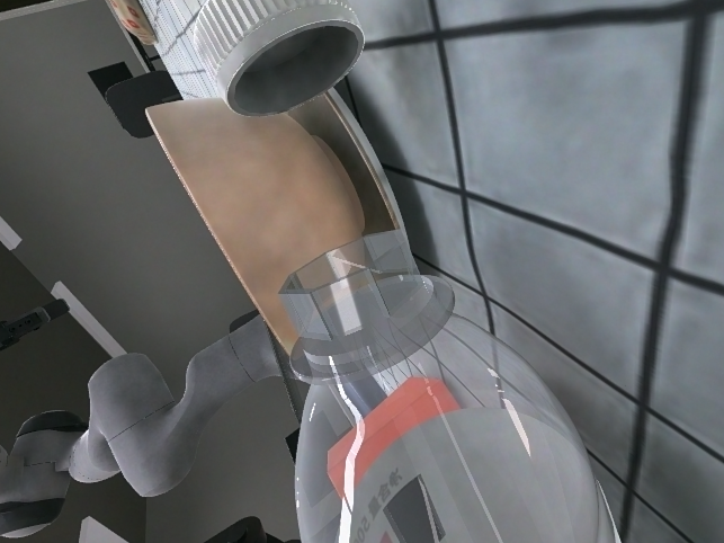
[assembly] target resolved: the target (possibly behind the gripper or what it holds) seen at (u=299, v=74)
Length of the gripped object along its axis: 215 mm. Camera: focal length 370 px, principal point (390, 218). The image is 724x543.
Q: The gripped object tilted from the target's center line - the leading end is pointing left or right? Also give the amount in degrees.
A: 6° right
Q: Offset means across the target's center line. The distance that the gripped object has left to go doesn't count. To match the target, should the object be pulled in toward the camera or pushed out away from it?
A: Pushed out
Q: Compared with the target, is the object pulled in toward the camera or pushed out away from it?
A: Pulled in
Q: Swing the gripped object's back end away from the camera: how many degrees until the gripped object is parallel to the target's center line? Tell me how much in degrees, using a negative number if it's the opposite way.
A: -12
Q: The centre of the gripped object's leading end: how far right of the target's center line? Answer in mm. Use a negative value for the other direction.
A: -10
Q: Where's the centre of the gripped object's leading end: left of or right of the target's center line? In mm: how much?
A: 10 mm left
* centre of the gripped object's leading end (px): (343, 259)
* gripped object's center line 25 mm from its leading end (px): (396, 376)
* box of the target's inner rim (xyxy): [235, 25, 357, 113]
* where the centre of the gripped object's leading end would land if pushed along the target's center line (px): (245, 88)
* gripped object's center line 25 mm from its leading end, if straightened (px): (414, 382)
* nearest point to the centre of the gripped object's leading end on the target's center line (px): (389, 231)
